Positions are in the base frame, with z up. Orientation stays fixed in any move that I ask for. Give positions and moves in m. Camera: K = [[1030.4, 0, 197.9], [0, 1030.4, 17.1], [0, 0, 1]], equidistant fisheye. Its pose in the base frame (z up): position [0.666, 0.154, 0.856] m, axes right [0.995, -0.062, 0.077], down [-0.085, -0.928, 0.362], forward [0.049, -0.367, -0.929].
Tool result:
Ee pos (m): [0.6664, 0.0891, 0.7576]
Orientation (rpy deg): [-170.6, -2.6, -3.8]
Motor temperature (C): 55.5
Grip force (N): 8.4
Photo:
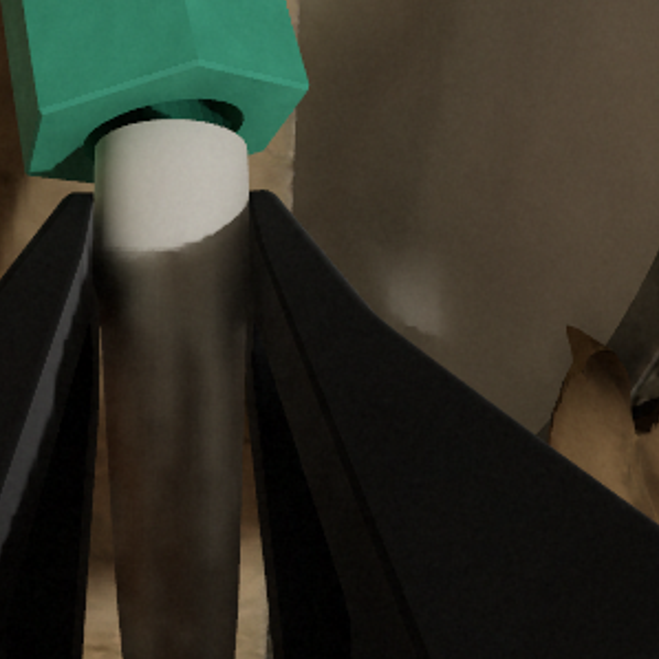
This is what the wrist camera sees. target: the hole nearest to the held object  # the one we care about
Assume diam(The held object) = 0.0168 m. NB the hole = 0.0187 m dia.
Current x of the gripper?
0.6664

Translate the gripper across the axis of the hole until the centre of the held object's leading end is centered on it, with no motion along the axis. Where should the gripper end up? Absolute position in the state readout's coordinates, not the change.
[0.6661, 0.0874, 0.7562]
